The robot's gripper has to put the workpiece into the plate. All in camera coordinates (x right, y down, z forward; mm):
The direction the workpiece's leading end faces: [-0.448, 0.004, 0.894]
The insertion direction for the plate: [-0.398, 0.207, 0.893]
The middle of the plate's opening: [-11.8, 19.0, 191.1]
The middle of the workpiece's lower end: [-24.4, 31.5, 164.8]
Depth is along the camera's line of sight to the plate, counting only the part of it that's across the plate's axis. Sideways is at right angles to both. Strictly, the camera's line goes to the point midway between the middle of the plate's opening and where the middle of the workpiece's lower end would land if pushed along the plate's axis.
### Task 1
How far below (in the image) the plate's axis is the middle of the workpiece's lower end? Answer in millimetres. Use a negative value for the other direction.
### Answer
11.7

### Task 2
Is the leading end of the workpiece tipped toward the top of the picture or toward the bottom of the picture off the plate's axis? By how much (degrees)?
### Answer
Up, 12.0 degrees

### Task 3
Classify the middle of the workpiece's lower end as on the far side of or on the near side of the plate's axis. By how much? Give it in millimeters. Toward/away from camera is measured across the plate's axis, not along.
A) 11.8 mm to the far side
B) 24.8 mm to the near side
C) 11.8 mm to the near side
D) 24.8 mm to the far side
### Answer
B
